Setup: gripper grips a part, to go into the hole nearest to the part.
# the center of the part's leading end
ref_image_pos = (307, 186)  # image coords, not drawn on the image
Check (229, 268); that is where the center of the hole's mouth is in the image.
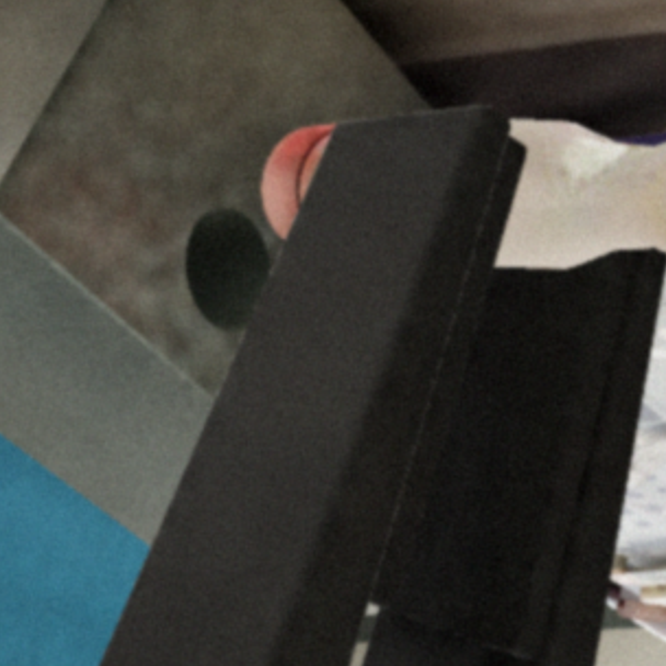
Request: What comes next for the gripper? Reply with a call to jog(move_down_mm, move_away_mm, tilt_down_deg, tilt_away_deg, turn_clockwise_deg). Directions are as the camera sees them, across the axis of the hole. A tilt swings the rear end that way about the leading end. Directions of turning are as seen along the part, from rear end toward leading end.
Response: jog(7.8, 10.4, -9, 20, 0)
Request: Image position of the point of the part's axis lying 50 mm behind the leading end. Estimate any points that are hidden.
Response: (596, 195)
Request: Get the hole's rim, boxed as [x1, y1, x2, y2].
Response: [185, 206, 271, 332]
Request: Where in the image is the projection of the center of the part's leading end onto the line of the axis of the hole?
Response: (369, 235)
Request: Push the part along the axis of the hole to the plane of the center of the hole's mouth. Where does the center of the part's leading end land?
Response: (165, 224)
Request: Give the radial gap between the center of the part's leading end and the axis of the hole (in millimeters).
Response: 13.0 mm
